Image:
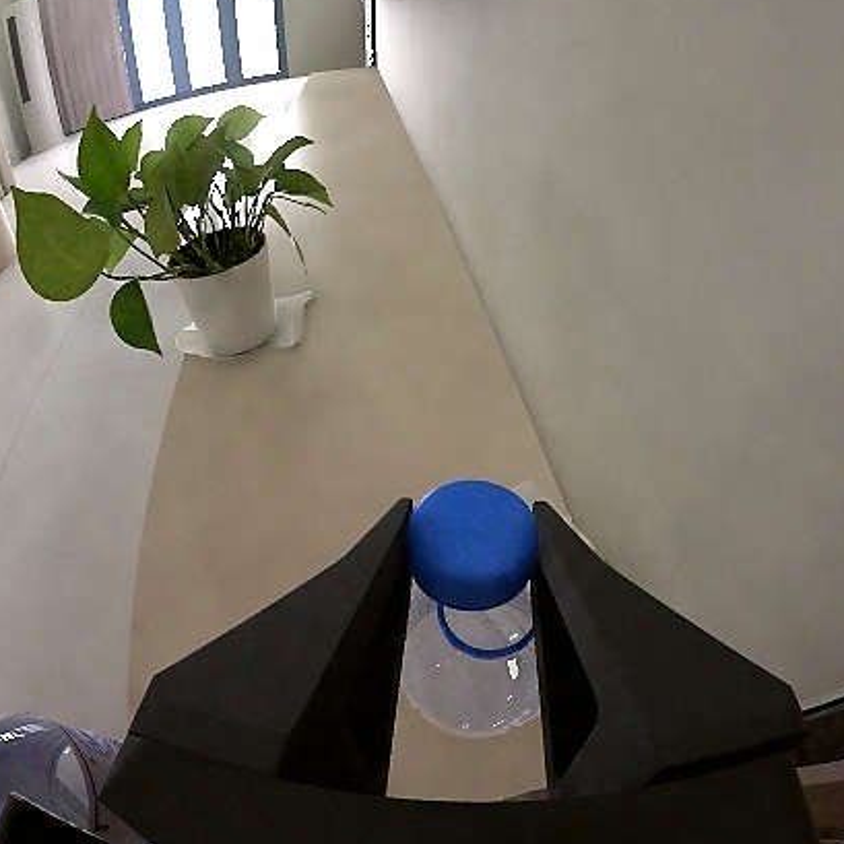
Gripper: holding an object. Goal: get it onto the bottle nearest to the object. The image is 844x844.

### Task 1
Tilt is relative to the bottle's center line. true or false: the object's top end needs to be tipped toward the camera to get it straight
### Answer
true

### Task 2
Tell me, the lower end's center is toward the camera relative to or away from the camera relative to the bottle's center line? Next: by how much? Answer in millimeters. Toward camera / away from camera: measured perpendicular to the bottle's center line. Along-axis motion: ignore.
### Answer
away, 3.4 mm

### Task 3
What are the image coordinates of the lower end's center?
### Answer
[471, 557]

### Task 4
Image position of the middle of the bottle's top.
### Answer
[492, 594]

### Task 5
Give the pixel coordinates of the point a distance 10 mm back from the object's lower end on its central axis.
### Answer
[472, 533]

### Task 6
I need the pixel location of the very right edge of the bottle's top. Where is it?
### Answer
[541, 599]

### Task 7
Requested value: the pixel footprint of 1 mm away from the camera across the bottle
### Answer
3.5

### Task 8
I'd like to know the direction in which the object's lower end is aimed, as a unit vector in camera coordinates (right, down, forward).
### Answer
[-0.03, 0.83, 0.56]

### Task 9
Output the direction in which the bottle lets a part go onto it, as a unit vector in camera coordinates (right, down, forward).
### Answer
[-0.03, 0.73, 0.68]

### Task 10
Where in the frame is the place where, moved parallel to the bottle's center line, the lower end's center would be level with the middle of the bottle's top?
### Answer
[469, 579]

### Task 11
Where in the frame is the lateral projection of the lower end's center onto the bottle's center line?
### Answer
[496, 573]
